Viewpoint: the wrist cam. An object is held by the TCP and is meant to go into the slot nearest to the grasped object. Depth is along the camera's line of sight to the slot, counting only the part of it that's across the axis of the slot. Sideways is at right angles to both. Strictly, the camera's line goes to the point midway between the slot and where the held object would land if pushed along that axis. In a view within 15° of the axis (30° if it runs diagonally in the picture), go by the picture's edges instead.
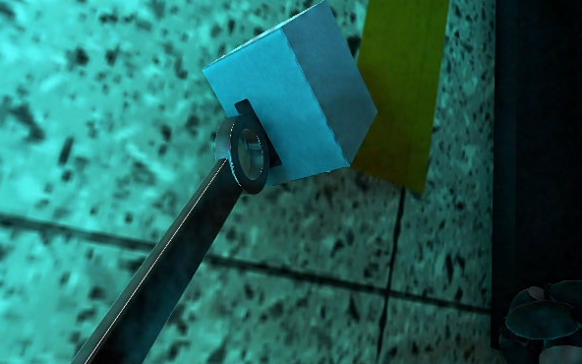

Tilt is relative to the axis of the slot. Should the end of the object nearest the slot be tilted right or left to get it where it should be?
right
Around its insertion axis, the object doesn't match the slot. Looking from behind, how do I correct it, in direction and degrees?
Counter-clockwise by 11°
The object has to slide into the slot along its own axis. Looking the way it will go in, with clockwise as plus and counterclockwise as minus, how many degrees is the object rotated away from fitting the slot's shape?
+11°
